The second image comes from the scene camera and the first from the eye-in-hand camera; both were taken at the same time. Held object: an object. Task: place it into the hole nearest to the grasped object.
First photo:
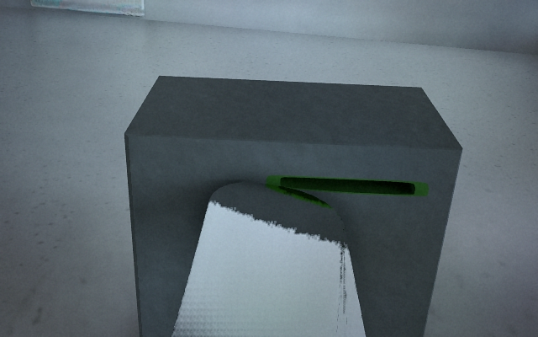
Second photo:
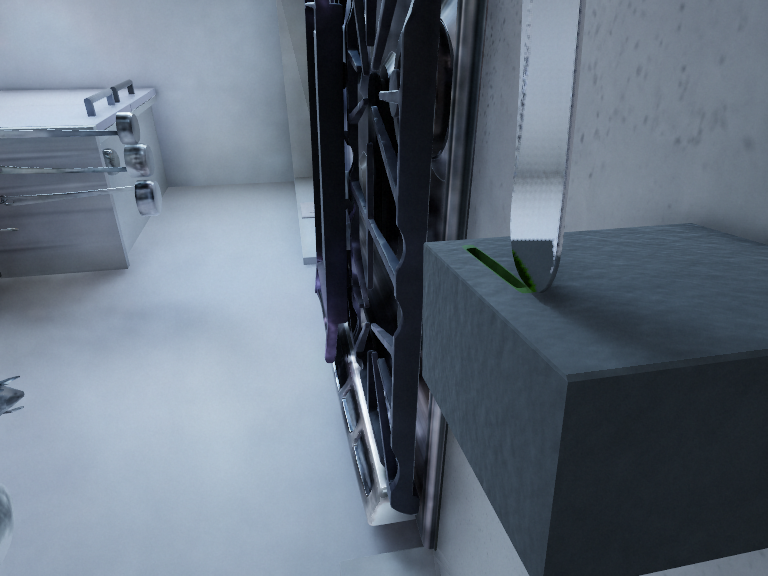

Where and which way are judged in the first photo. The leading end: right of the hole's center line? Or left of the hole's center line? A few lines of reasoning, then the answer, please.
Leading end at (278, 187), hole at (347, 185)
Gap along the axis ≈ 0.6 mm
Pushed straight in, it lands at (278, 186)
Its miss has a component of 69.2 px left
Scale that way ≈ 4.49 px/mm
Offset = 69.2 / 4.49 = 15.4 mm
Answer: Left
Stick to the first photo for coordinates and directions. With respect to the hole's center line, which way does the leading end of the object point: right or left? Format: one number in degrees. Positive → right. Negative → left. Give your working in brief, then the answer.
Leading end at (278, 187)
30 mm back along its center line: (276, 265)
If it were straight, that would be at (277, 268)
The difference has a component of 1.0 px left
At about 5.66 px/mm, that's 1.0 / 5.66 = 0.2 mm
Its back end leans asin(0.2 / 30) = 0° that way
Answer: 0
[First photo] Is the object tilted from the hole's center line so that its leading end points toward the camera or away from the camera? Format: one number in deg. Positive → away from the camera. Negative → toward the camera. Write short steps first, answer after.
Leading end at (278, 187)
30 mm back along its center line: (276, 265)
If it were straight, that would be at (277, 268)
The difference has a component of 3.4 px toward the camera
At about 4.69 px/mm, that's 3.4 / 4.69 = 0.7 mm
Its back end leans asin(0.7 / 30) = 1° that way, so its leading end points away from the camera
Answer: 1
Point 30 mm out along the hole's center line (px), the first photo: (365, 266)
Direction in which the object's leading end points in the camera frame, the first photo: [0.02, -0.42, 0.91]
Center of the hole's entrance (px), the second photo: (493, 265)
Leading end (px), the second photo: (528, 285)
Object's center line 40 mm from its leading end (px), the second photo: (543, 70)
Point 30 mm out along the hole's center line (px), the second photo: (501, 129)
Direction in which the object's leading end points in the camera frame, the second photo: [0.04, 0.93, 0.36]
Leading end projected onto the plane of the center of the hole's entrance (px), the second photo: (527, 287)
